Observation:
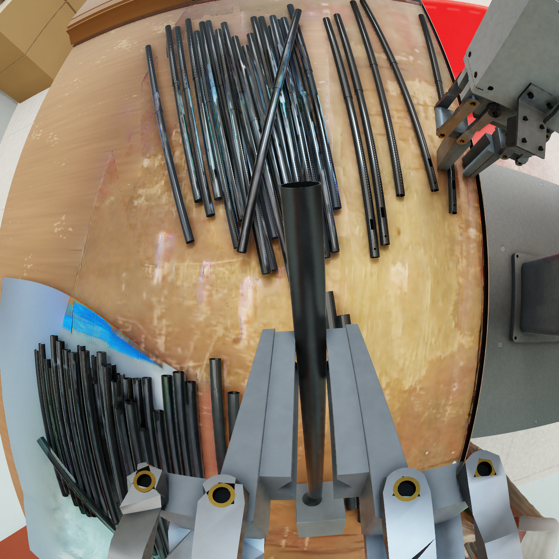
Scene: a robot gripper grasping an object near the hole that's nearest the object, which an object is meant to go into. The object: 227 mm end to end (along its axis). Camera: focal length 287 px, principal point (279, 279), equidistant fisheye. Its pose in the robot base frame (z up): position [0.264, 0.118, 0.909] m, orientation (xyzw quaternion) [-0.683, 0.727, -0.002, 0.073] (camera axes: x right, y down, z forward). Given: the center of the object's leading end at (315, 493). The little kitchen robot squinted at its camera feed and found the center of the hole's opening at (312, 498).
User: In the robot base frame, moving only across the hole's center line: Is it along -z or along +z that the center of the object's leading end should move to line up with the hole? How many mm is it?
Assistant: -z, 3 mm
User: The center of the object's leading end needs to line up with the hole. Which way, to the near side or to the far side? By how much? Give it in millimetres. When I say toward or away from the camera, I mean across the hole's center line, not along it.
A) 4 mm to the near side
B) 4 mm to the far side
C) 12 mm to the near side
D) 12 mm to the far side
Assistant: B
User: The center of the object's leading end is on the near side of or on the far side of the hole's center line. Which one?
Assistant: Near side
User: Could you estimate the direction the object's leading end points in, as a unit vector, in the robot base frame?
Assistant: [-0.82, 0.00, -0.57]
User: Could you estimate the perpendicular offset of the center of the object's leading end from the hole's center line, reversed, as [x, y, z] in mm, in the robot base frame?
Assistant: [1.7, 2.8, -3.5]
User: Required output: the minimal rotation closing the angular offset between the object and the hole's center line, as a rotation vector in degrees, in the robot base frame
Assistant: [0, 9, 0]
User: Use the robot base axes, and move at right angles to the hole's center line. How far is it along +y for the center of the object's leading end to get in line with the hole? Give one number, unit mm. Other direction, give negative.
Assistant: 3
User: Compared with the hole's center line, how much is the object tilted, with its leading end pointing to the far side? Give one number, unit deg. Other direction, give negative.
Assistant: 9
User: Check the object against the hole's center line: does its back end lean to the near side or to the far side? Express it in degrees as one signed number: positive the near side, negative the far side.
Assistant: 9
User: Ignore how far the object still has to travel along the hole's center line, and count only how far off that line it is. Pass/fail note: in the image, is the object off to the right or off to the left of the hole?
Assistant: Off to the right
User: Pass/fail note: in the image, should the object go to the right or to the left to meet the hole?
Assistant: To the left
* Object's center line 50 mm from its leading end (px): (314, 472)
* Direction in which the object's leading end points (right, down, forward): [0.10, 0.87, 0.48]
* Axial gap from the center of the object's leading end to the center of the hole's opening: 18 mm
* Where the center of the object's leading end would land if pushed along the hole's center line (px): (315, 502)
